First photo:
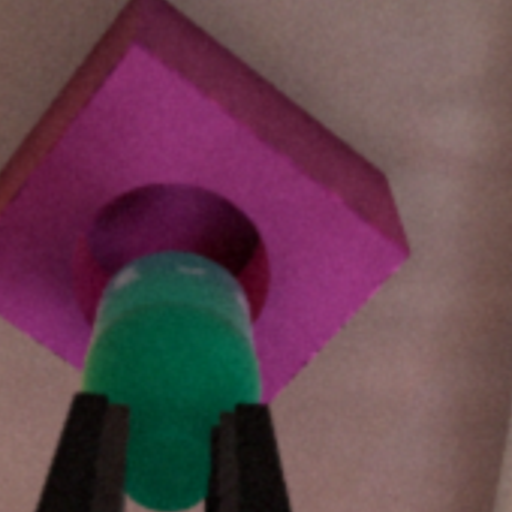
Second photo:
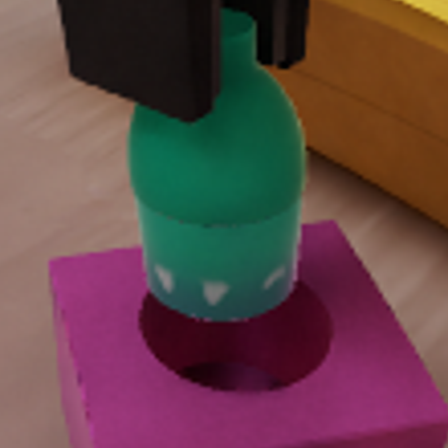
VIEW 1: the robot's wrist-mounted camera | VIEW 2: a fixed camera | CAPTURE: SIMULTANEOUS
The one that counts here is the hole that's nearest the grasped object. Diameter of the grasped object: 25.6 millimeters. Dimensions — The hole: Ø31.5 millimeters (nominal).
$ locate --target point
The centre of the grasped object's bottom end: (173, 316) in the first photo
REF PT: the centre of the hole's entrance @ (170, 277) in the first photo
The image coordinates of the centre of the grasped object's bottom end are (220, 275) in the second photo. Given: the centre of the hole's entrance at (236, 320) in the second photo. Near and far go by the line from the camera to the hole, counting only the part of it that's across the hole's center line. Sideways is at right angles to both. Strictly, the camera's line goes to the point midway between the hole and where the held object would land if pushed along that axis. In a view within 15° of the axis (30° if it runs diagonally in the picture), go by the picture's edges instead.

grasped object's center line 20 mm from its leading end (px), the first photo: (170, 387)
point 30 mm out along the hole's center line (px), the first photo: (166, 366)
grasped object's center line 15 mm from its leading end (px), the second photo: (218, 191)
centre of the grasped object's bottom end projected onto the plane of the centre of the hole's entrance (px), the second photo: (218, 314)
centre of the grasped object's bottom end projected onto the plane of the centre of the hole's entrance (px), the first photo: (174, 295)

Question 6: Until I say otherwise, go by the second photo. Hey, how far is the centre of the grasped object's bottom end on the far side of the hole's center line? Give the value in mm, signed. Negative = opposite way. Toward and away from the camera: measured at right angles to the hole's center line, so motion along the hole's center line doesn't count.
1.1

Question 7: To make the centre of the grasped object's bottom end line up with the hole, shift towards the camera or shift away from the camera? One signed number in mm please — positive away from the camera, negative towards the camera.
-1.1

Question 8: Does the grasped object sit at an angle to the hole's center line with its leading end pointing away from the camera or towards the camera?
towards

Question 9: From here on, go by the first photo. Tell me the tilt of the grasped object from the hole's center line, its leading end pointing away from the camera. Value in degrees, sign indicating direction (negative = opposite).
-4

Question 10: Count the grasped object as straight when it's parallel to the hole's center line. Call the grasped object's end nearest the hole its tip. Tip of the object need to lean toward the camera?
No

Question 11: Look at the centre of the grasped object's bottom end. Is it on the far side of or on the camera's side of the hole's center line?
far side

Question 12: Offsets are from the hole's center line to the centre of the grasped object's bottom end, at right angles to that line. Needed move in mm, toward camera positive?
3.1 mm
